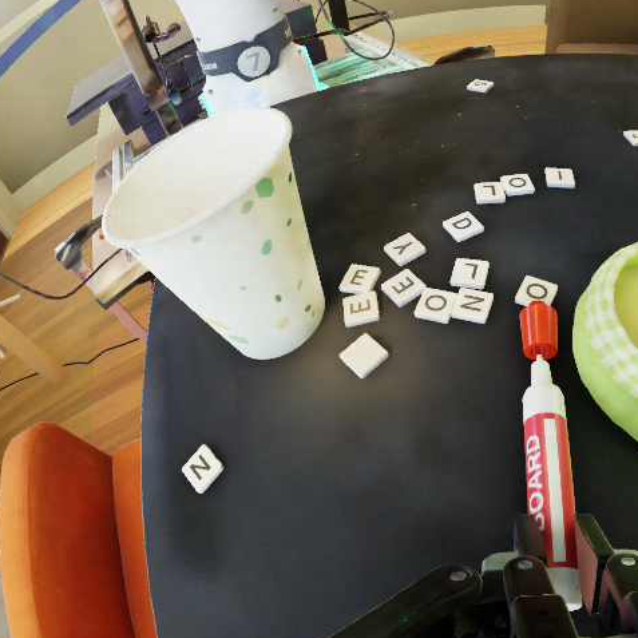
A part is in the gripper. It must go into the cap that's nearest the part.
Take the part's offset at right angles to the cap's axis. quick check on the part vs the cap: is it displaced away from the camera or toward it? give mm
toward the camera, 4.5 mm
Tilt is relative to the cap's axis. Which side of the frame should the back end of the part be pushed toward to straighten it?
Left
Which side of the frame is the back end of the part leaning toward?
Right
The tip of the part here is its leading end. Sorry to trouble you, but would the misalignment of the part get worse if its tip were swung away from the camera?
Yes
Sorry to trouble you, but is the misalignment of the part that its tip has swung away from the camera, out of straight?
Yes
